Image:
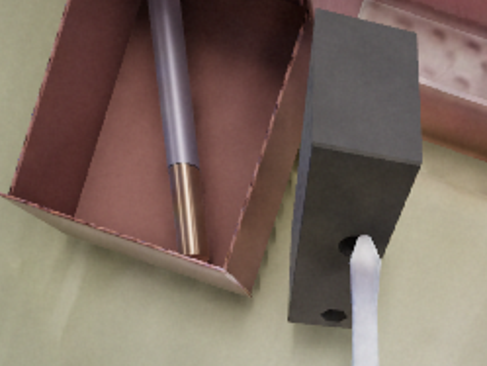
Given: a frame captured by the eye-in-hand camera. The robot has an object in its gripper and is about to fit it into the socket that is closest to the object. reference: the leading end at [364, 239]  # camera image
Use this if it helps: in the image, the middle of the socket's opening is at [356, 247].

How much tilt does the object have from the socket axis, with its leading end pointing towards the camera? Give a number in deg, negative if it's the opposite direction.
-4

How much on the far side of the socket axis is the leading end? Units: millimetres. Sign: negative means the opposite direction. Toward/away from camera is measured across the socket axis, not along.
-7

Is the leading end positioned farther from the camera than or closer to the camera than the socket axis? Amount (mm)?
closer, 7 mm
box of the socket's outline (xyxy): [338, 235, 374, 258]
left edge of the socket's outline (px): [338, 247]
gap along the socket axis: 2 mm
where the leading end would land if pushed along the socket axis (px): [364, 232]
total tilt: 4 deg
